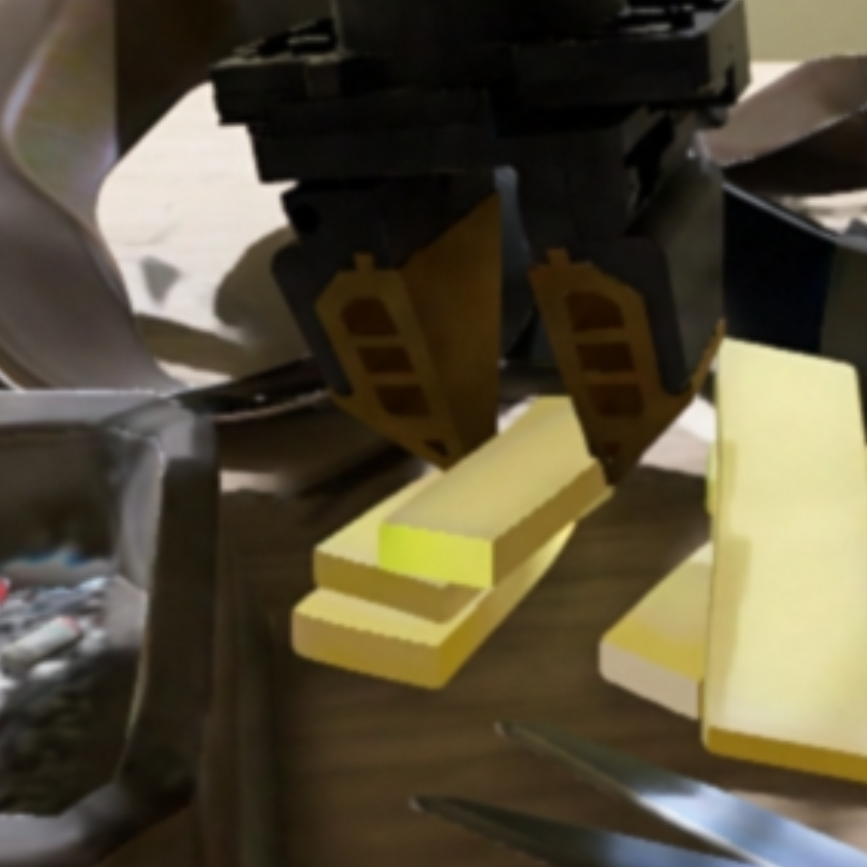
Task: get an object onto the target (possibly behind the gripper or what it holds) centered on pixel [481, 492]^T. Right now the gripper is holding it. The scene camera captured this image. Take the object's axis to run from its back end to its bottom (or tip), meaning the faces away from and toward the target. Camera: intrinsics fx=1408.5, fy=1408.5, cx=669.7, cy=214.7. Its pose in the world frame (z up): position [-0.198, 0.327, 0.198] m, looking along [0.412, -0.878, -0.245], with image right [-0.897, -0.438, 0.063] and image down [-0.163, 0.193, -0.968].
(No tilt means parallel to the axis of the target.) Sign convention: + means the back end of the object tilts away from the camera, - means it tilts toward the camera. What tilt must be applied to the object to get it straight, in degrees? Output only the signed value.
-8
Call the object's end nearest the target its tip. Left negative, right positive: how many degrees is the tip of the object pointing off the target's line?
6°
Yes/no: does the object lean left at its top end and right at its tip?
yes
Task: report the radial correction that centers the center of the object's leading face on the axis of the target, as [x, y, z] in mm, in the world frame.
[18.7, -10.1, 0.0]
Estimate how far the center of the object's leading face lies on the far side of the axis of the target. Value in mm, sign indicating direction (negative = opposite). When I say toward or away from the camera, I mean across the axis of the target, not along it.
-18.4
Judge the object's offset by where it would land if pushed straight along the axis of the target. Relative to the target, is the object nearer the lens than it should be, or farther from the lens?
Nearer
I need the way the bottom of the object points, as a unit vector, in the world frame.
[-0.16, 0.06, -0.98]
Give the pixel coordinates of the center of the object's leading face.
(531, 500)
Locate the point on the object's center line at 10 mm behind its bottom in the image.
(528, 454)
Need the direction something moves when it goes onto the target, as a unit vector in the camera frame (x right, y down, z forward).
[-0.06, 0.97, 0.24]
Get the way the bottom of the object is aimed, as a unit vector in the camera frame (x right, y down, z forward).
[0.06, 0.99, 0.12]
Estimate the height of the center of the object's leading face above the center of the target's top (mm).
7.3 mm
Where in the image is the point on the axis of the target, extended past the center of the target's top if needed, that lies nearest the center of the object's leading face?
(482, 462)
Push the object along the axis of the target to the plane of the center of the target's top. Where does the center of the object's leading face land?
(530, 532)
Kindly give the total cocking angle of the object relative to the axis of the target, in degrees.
10 deg
